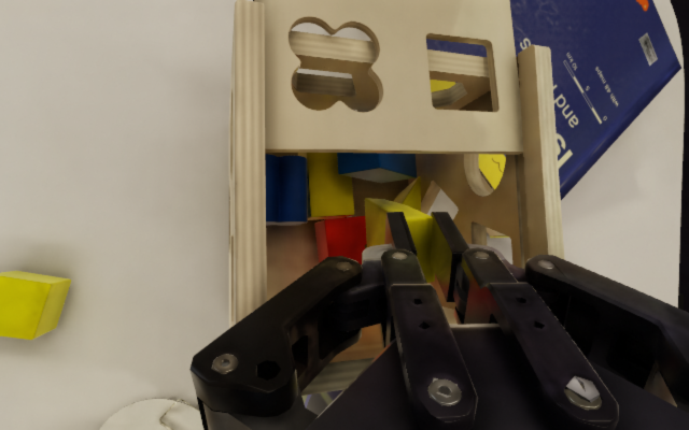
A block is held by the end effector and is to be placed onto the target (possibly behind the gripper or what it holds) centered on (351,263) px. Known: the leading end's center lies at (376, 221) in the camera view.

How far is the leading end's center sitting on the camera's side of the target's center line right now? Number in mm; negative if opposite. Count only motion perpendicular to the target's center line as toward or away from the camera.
-7.2

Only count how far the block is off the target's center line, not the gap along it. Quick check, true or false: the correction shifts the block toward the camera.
True

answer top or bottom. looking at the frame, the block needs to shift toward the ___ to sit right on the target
bottom

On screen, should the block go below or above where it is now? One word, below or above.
below

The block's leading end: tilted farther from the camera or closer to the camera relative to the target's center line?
farther

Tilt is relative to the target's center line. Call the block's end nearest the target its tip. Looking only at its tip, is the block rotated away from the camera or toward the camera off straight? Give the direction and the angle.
Away from the camera, 3.5°

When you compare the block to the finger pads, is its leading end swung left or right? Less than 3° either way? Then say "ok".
left
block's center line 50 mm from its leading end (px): (412, 245)
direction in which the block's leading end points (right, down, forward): [-0.24, -0.20, 0.95]
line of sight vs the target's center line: 18.5°
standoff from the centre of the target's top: 27.3 mm
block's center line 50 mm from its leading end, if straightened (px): (418, 213)
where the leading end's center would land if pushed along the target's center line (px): (360, 224)
